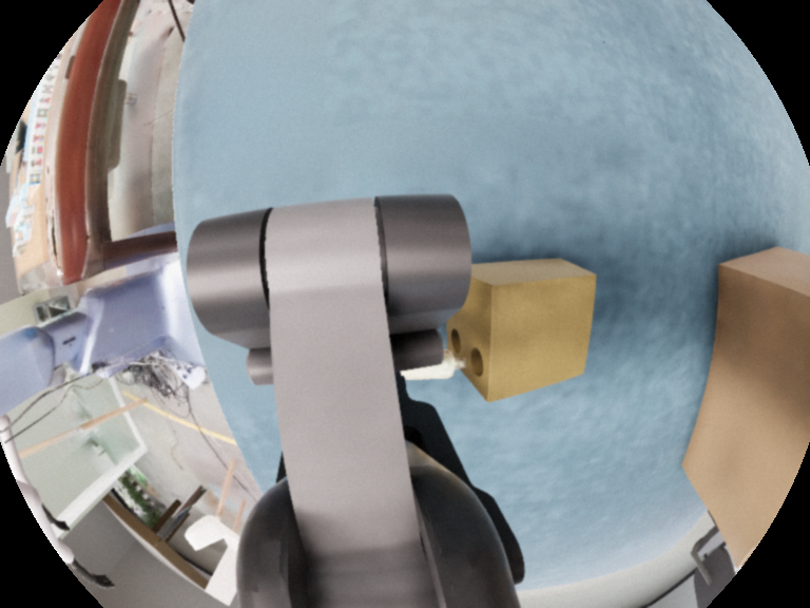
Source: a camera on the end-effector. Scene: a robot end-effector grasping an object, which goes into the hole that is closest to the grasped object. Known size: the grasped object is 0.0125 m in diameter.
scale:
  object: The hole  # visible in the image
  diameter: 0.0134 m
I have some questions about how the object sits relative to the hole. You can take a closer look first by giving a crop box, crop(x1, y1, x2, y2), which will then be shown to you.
crop(430, 300, 540, 410)
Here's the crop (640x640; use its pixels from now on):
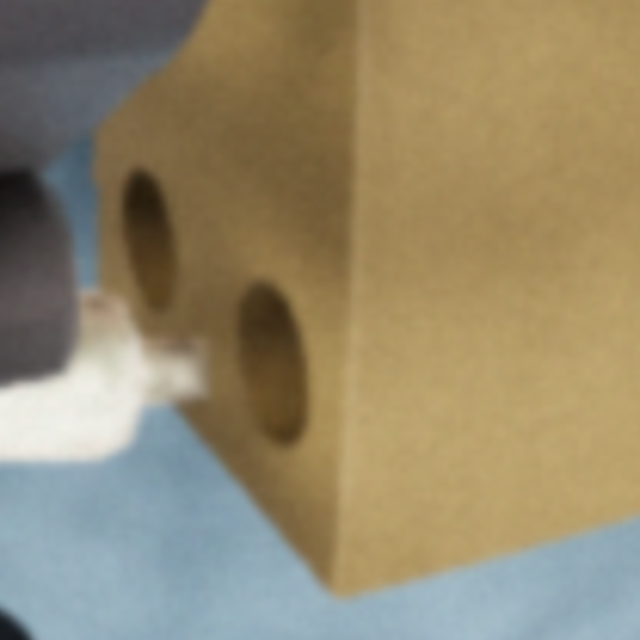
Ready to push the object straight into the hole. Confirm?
Not yet. Swing the object's back end 8° toward the bottom of the picture and 13° toward the viewer, pivoting on its leading end. Move the object 0.7 mm toward the bottom of the picture and 2.6 mm away from the viewer. Then slide it straight in.
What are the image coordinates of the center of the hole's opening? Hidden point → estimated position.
(272, 364)
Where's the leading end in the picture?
(203, 369)
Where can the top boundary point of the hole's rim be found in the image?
(256, 279)
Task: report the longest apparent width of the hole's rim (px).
172
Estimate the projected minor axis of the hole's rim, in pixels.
66
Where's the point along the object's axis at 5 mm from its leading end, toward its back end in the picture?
(137, 372)
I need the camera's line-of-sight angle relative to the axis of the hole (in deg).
67
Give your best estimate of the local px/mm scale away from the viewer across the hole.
4.9
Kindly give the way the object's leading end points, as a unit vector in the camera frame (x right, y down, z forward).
[1.00, -0.04, -0.07]
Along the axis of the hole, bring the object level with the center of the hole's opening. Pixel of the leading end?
(283, 353)
